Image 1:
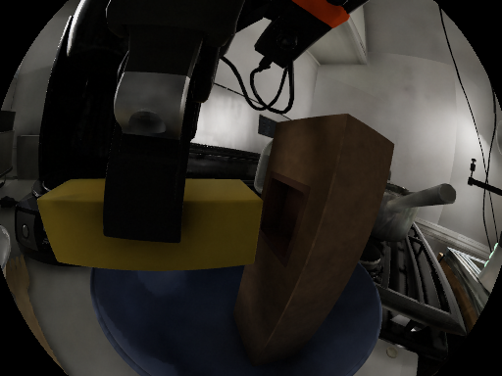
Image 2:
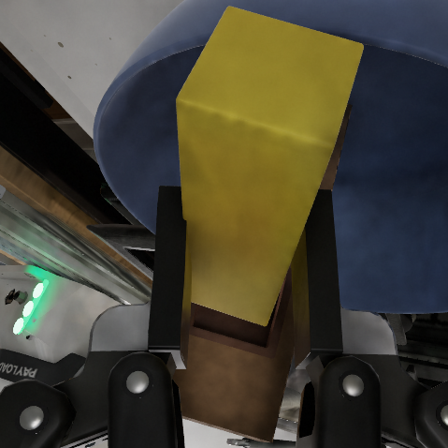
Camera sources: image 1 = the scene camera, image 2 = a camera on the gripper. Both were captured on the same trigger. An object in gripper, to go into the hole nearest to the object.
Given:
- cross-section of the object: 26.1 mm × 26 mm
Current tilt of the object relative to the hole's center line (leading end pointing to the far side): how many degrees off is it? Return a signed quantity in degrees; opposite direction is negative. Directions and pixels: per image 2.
-7

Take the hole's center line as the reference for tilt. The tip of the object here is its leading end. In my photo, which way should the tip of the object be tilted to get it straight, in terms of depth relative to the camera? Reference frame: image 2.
Away from the camera

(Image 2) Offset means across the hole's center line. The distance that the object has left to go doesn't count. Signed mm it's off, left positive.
1.8 mm

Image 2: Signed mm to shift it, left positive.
-1.8 mm

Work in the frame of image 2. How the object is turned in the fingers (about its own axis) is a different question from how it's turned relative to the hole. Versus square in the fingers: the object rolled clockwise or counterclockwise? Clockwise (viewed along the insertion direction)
Clockwise

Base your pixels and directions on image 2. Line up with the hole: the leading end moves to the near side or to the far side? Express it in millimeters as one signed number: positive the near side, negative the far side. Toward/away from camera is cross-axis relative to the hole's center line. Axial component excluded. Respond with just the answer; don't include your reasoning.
2.2

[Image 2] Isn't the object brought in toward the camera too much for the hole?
No

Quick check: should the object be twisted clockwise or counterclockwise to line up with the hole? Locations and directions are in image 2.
counterclockwise

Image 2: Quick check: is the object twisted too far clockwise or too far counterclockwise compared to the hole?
clockwise
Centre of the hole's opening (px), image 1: [278, 214]
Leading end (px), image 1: [247, 218]
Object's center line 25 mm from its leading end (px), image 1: [183, 221]
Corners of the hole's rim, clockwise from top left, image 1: [272, 177], [304, 193], [284, 258], [260, 228]
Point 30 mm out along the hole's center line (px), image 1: [209, 208]
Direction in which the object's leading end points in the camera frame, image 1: [0.94, 0.00, 0.35]
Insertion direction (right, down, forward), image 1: [0.93, 0.12, 0.35]
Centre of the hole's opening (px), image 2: [239, 299]
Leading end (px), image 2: [239, 279]
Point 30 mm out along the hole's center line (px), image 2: [247, 270]
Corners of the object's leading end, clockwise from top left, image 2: [214, 234], [288, 258], [266, 327], [187, 301]
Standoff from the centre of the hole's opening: 14.8 mm
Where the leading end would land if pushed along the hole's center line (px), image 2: [236, 292]
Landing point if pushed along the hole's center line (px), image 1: [278, 220]

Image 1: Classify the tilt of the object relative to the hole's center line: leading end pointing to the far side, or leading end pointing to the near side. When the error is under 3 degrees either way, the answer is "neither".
neither

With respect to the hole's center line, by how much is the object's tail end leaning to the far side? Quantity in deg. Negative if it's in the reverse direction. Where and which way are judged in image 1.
1
